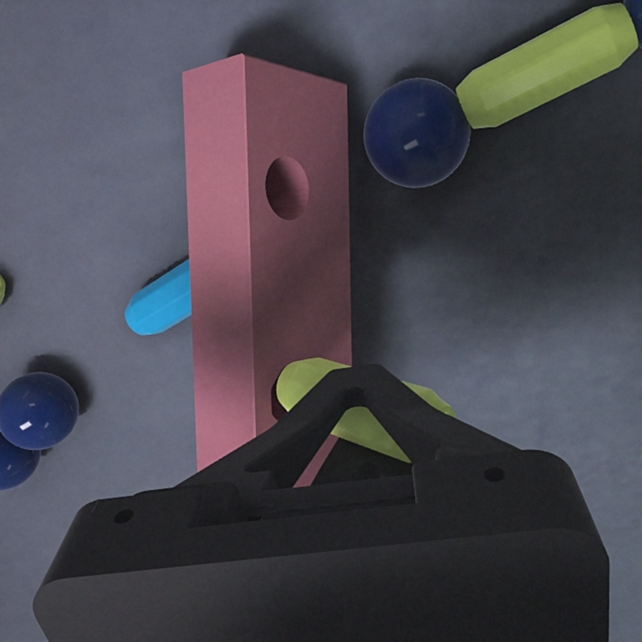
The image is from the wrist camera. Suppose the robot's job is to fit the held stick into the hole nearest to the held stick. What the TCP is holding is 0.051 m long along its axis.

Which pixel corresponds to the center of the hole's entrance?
(293, 396)

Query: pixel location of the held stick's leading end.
(292, 384)

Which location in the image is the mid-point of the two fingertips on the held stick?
(361, 402)

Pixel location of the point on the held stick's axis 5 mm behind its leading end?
(304, 388)

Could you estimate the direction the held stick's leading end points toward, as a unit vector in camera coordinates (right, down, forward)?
[-0.75, -0.18, 0.64]

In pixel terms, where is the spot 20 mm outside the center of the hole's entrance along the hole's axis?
(343, 404)

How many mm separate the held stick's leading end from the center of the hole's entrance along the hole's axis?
5 mm

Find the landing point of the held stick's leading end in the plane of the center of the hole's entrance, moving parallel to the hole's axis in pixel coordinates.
(279, 382)

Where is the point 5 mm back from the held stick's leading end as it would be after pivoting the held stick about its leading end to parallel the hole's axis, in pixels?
(304, 385)

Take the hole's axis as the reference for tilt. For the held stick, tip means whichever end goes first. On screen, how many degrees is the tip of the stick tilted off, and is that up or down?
8°, up

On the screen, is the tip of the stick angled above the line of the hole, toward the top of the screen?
Yes

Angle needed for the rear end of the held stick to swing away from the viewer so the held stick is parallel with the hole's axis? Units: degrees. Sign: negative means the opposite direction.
-2

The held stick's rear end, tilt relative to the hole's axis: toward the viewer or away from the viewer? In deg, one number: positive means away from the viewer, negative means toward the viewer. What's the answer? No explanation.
2

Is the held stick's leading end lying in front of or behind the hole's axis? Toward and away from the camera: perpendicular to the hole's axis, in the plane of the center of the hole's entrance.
In front
